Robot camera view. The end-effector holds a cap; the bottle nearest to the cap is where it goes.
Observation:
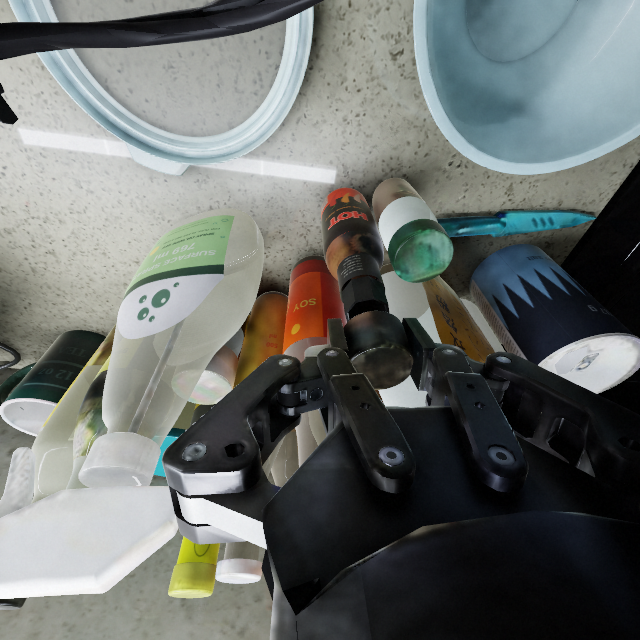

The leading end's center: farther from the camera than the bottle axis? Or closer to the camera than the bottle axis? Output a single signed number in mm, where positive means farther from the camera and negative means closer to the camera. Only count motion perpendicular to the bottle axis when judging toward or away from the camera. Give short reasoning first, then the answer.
Leading end at [372, 334], bottle at [367, 315]
Gap along the axis ≈ 23.4 mm
Pushed straight on, it lands at [366, 306]
Its miss has a component of 8.6 px closer to the camera
Scale that way ≈ 1.24 px/mm
Offset = 8.6 / 1.24 = 6.9 mm
Final answer: -6.9
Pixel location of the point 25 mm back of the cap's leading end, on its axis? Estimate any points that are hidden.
[379, 370]
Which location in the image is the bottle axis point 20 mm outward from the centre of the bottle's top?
[372, 338]
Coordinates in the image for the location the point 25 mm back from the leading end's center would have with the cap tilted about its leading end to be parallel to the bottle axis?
[379, 371]
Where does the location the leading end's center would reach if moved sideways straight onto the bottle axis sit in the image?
[373, 343]
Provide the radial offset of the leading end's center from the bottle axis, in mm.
6.9 mm
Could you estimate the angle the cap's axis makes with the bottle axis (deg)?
2°
